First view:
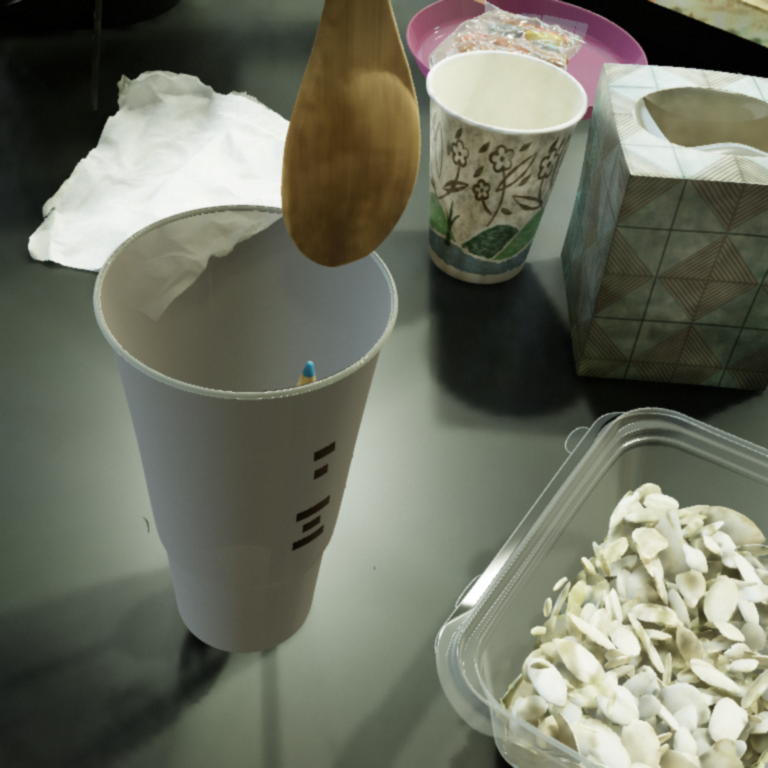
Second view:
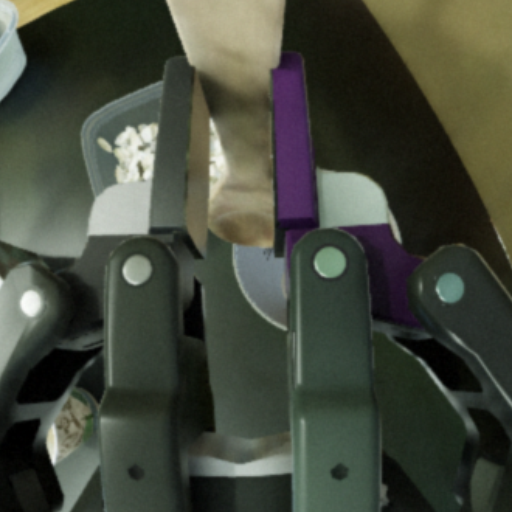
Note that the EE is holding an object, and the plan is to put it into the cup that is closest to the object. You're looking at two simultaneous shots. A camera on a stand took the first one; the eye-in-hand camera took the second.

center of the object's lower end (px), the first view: [346, 260]
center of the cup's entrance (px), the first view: [248, 290]
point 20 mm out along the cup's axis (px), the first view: [248, 240]
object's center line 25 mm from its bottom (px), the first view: [346, 199]
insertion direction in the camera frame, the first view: [-0.09, 0.72, 0.69]
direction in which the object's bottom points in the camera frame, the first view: [-0.03, 0.70, 0.71]
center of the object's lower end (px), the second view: [256, 242]
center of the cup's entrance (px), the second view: [318, 250]
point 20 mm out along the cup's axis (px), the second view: [320, 243]
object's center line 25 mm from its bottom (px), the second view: [254, 232]
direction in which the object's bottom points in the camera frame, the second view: [0.00, 0.31, 0.95]
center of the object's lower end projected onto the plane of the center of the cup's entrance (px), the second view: [256, 243]
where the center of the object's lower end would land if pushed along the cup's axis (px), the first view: [346, 267]
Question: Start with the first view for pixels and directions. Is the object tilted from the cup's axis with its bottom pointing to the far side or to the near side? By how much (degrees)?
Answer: far side, 2 deg
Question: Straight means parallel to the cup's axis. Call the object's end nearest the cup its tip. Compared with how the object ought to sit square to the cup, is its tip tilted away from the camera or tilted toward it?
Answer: Away from the camera
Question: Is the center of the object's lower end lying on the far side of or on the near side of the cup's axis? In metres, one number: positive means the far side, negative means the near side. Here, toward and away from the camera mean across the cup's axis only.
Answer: +0.0151
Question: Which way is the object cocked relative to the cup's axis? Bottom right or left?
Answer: right
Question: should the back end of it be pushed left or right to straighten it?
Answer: right
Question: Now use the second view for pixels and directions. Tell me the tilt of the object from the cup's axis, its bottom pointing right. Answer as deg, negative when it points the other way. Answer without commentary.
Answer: -4
